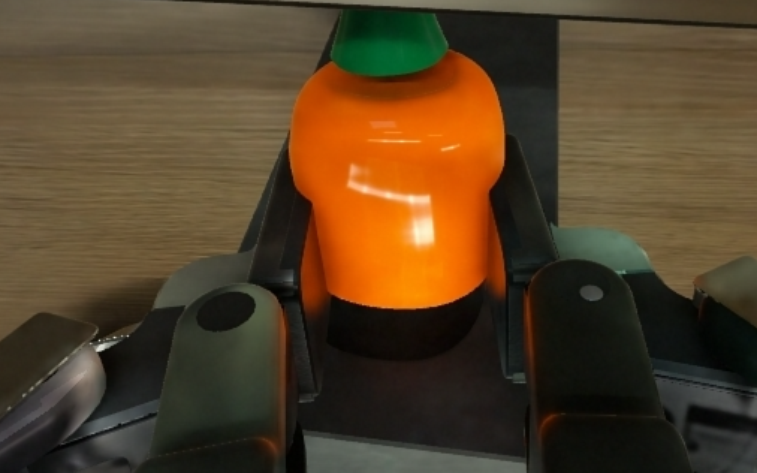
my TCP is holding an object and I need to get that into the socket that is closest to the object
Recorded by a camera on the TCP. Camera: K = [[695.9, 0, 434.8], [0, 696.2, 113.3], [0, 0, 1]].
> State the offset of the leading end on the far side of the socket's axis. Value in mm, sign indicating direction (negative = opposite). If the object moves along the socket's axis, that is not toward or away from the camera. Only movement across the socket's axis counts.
-7.9

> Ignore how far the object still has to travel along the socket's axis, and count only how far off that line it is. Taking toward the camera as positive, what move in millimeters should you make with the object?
-7.9 mm

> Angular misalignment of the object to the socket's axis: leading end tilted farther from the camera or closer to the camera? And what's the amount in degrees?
11.6° closer
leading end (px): (405, 248)
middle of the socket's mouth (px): (395, 280)
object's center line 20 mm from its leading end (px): (396, 152)
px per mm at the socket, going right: 5.0
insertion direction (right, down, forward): [0.03, 0.75, 0.66]
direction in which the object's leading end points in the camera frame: [0.05, 0.86, 0.50]
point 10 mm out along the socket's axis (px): (391, 249)
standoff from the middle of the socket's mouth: 20.0 mm
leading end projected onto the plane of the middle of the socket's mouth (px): (411, 313)
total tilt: 11.6°
